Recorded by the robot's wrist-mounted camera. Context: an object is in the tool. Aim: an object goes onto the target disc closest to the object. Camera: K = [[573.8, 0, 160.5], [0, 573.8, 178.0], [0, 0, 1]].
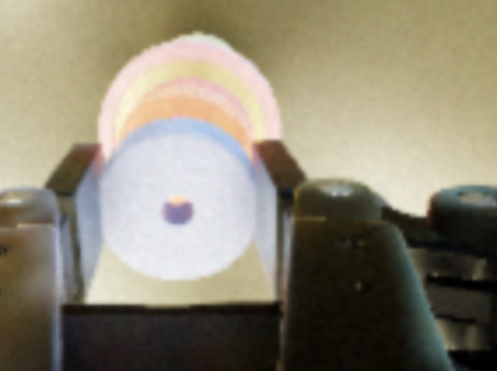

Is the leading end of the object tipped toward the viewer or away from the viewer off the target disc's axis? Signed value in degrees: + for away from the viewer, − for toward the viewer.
1.2
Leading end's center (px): (178,190)
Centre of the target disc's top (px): (183,164)
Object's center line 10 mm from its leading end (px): (178,209)
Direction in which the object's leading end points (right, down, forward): [0.02, -0.40, 0.91]
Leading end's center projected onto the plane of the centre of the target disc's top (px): (181,164)
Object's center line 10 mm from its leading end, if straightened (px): (175,209)
